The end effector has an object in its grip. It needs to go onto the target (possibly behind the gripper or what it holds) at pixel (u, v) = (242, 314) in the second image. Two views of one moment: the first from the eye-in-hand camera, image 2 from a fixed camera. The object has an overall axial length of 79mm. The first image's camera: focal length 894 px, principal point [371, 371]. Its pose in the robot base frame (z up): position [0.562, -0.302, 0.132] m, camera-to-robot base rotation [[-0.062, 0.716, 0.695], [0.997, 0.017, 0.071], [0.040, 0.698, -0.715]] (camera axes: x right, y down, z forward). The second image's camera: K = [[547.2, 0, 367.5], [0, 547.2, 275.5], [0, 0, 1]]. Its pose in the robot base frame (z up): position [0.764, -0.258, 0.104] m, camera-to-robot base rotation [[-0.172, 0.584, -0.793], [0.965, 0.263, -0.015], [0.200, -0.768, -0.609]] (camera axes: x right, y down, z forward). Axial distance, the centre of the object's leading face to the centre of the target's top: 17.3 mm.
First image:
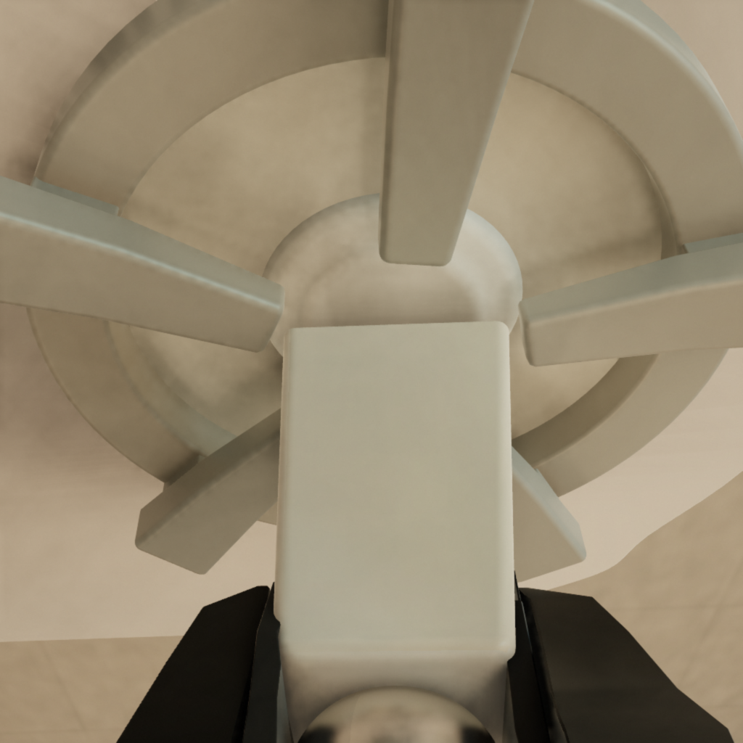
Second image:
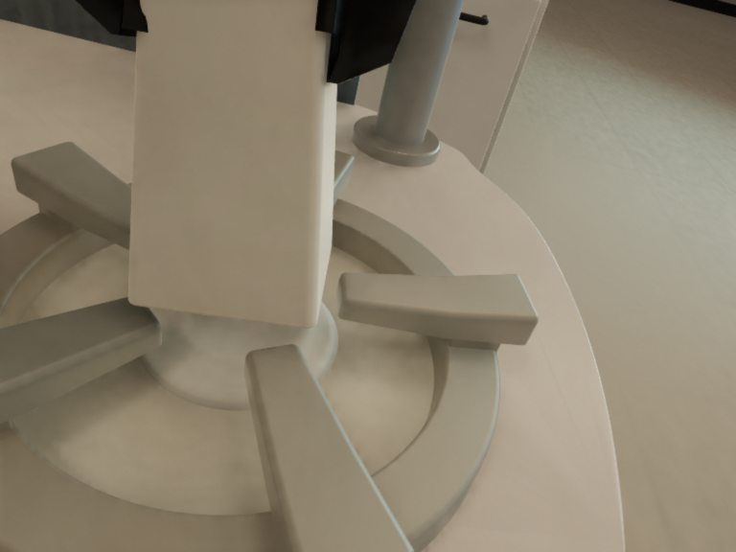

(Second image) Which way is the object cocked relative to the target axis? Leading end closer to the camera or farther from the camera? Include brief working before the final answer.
If it were straight, the object would be seen about 51° from end-on
It's seen about 59° from end-on
Its back end leans 59 - 51 = 8° farther from the camera, so its leading end points closer to the camera
So: closer

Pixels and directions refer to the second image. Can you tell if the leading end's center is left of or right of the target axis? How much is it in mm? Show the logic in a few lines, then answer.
Leading end at [242, 270], target at [242, 314]
Gap along the axis ≈ 17.3 mm
Pushed straight on, it lands at [238, 327]
Its miss has a component of 3.2 px left
Scale that way ≈ 4.26 px/mm
Offset = 3.2 / 4.26 = 0.8 mm
So: left, 0.8 mm

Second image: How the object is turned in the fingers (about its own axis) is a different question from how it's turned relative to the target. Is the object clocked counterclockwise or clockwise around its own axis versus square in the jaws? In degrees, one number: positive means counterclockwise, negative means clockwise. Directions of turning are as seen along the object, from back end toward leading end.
1

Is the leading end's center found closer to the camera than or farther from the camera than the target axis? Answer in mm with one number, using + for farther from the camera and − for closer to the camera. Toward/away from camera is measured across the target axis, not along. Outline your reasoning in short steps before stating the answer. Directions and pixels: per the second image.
The second image: leading end at [242, 270], target at [242, 314]
The first image: leading end at [399, 409], target at [392, 323]
Let g be the gap along the axis, d the offset away from the second image's camera, and s the offset to the right in the second image
s ≈ -0.8 mm
In the second image it looks 9.4 mm out along the axis: 0.72 g + 0.69 d = 9.4
In the first image it looks 14.8 mm out along the axis: 0.66 g - 0.74 d - 0.12 s = 14.8
Solving: g = 17.3 mm, d = -4.4 mm
So: -4.4

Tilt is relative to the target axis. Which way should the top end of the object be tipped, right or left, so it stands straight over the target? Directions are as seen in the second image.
It should be tipped right.

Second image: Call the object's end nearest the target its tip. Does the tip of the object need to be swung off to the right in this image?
No.
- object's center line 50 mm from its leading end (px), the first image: [397, 660]
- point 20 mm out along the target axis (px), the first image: [399, 402]
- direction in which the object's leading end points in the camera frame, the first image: [0.03, -0.61, 0.79]
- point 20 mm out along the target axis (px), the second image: [248, 248]
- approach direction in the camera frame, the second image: [-0.20, 0.77, 0.61]
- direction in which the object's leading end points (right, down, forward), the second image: [-0.14, 0.85, 0.51]
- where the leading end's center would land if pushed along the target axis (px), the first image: [394, 342]
